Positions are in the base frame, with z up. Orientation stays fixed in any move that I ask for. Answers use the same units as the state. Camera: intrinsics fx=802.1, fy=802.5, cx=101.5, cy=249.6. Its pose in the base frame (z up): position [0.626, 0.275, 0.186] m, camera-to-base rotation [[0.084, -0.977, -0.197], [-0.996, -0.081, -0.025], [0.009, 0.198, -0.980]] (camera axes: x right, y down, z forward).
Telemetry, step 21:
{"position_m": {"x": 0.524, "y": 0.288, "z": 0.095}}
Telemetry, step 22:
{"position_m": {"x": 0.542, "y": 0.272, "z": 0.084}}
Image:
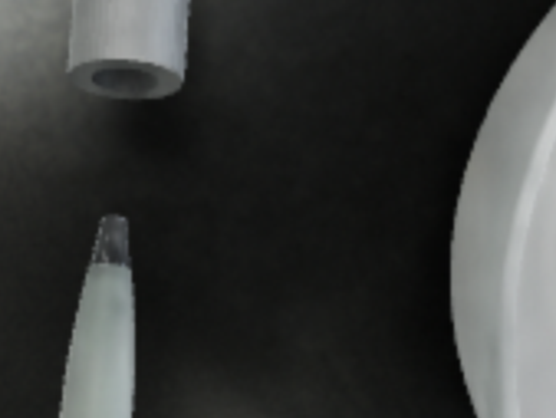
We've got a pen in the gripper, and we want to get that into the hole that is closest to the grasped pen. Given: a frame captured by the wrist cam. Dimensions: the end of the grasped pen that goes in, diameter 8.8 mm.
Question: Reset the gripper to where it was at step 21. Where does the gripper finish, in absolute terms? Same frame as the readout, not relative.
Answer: {"x": 0.524, "y": 0.288, "z": 0.095}
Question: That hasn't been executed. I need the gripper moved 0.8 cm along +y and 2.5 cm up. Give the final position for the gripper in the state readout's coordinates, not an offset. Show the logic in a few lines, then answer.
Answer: Now at {"x": 0.542, "y": 0.272, "z": 0.084}
Move by {"x": 0.000, "y": 0.008, "z": 0.025}
x: 0.542 + 0.000 = 0.542
y: 0.272 + 0.008 = 0.280
z: 0.084 + 0.025 = 0.109
Answer: {"x": 0.542, "y": 0.280, "z": 0.109}
